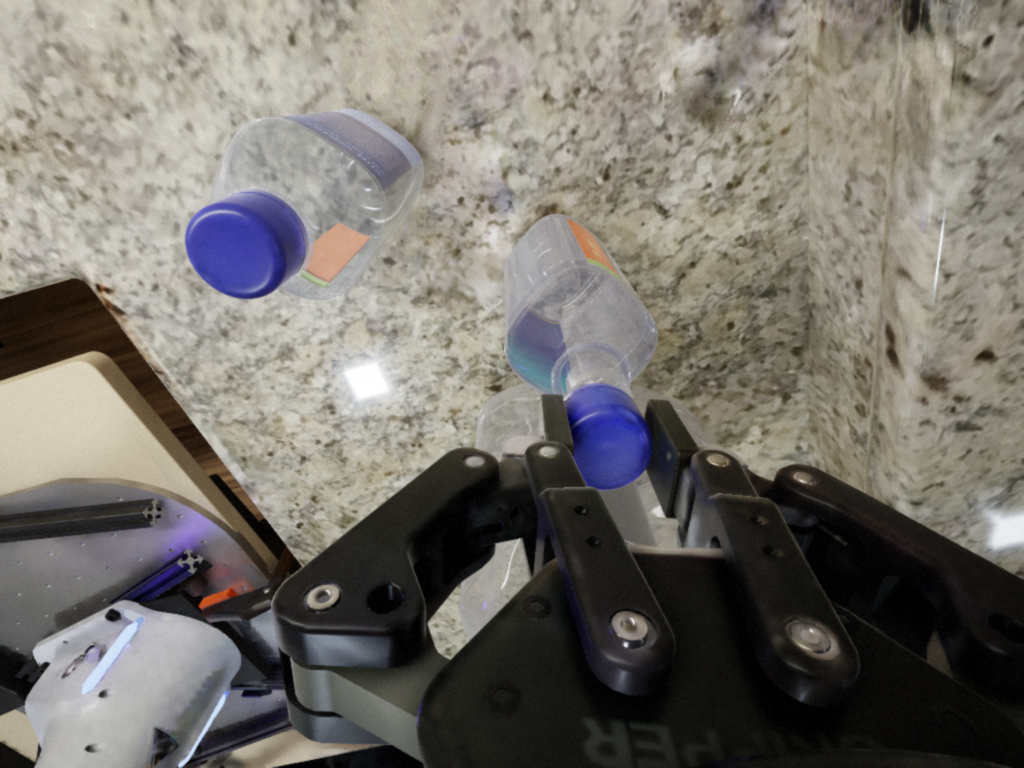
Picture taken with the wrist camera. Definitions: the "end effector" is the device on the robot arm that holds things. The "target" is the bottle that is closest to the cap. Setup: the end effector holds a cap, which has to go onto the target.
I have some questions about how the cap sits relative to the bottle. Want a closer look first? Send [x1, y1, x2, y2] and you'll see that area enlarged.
[510, 320, 700, 510]
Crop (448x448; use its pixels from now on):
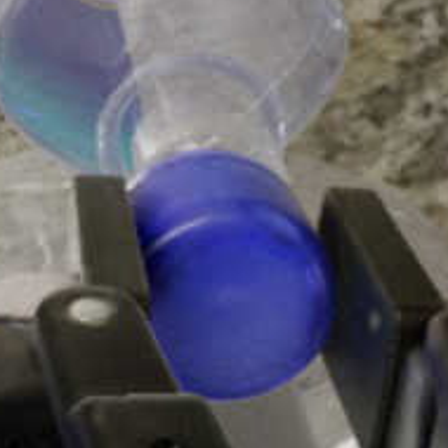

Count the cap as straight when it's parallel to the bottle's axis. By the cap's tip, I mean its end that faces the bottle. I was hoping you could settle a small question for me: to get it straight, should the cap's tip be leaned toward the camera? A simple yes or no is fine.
Yes

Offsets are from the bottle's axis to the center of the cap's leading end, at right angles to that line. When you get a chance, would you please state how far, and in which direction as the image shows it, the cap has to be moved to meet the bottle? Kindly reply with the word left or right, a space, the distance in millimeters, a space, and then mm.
right 3 mm

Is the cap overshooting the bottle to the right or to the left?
left

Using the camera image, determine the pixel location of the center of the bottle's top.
[210, 196]

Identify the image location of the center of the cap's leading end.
[203, 244]

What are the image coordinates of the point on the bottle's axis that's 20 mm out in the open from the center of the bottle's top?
[233, 270]

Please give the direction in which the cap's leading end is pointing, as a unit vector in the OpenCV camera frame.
[0.01, -0.30, 0.95]

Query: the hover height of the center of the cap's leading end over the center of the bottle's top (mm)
12 mm

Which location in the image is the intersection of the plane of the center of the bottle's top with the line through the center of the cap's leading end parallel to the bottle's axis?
[191, 202]
